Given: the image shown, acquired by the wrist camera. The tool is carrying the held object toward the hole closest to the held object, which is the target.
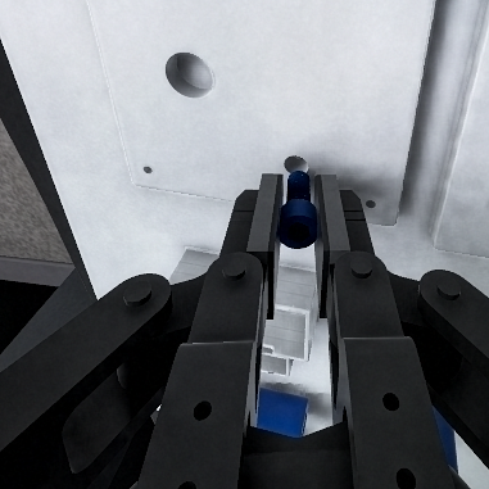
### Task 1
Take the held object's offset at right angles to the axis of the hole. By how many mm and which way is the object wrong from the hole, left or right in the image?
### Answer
3 mm right
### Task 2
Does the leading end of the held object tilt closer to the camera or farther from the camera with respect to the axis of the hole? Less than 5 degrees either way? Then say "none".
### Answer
Farther
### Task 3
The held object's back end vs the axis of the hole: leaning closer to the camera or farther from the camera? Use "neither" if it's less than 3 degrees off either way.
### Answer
Closer
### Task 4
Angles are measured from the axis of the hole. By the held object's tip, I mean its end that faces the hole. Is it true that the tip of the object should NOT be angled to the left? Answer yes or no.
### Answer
yes
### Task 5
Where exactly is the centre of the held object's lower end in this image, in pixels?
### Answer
(298, 179)
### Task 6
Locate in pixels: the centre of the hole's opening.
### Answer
(296, 166)
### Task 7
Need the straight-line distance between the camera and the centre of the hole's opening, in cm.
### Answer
14.6 cm
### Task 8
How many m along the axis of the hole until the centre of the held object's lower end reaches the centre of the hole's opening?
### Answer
0.004 m
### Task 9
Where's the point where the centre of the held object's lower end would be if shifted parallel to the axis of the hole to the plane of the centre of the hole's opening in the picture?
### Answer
(301, 172)
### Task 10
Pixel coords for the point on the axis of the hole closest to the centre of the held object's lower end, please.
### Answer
(293, 173)
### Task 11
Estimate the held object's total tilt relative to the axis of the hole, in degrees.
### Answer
15 degrees
